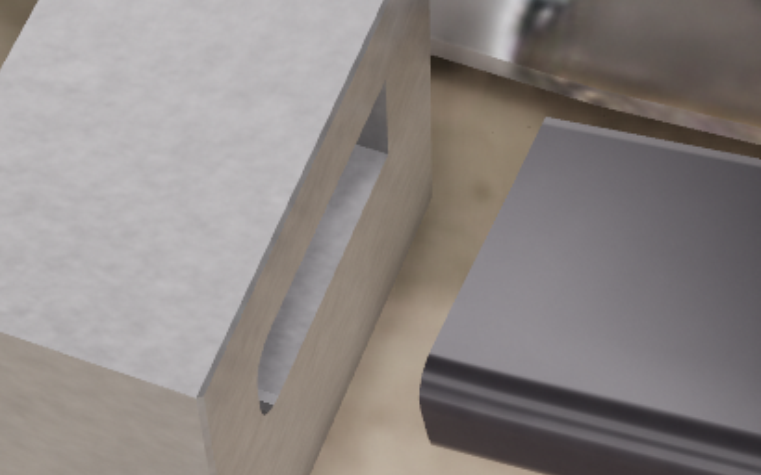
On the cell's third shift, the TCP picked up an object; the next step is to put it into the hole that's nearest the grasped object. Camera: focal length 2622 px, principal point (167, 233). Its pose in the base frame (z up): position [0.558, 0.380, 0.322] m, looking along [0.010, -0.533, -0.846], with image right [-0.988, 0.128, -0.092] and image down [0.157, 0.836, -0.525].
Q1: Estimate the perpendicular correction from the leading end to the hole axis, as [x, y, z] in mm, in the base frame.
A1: [-0.1, -0.3, -5.0]
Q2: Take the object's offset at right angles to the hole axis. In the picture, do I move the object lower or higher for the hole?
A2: Move it lower in the picture.
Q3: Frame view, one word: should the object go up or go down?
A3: down
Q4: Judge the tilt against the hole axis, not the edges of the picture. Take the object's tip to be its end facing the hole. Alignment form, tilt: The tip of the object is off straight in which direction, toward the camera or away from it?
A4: The tip is off straight by 10° away from the camera.
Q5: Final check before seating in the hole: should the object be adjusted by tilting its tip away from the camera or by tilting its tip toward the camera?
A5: It should be adjusted by tilting its tip 10° toward the camera.
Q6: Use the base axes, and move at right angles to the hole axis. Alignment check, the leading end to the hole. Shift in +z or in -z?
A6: -z
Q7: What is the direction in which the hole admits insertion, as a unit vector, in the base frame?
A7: [0.86, -0.51, 0.00]
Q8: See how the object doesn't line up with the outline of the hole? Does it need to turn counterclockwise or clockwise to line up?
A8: counterclockwise
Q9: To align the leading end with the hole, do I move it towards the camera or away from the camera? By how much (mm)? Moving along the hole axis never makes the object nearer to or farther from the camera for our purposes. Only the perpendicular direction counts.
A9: Away, 4.5 mm
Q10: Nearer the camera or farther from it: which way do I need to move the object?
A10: Farther from it.
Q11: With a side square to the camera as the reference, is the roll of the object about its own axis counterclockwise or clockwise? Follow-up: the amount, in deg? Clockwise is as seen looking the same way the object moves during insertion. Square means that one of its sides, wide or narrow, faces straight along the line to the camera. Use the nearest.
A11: Clockwise, 35°
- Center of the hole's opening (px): (324, 253)
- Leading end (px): (491, 287)
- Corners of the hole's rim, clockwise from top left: (385, 79), (388, 154), (263, 430), (254, 363)
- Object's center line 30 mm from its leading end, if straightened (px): (733, 363)
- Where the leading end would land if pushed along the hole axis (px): (322, 234)
